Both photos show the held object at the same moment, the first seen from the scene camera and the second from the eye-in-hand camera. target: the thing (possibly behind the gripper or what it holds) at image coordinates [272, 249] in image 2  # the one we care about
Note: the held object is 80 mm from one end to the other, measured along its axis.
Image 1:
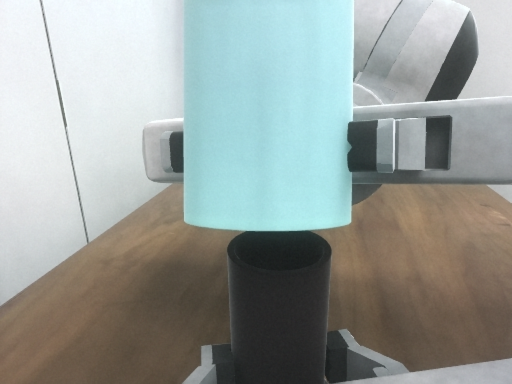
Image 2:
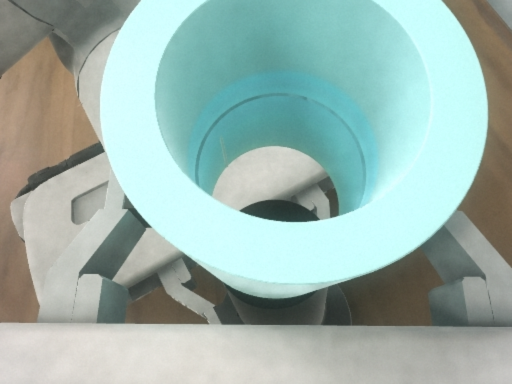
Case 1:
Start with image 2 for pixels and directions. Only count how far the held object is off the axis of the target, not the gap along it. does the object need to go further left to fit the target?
yes

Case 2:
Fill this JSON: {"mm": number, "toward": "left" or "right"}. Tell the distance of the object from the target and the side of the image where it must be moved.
{"mm": 2.5, "toward": "left"}

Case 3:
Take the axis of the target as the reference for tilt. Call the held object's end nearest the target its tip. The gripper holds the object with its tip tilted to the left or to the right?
The tip is tilted to the left.

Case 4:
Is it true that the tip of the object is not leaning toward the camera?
Yes

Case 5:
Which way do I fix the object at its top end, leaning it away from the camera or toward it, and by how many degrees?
Away from the camera, 16°

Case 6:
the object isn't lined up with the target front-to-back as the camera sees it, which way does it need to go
forward, toward the camera

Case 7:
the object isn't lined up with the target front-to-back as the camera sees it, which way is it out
back, away from the camera

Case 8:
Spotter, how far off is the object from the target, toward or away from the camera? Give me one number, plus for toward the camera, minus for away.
-9.5 mm
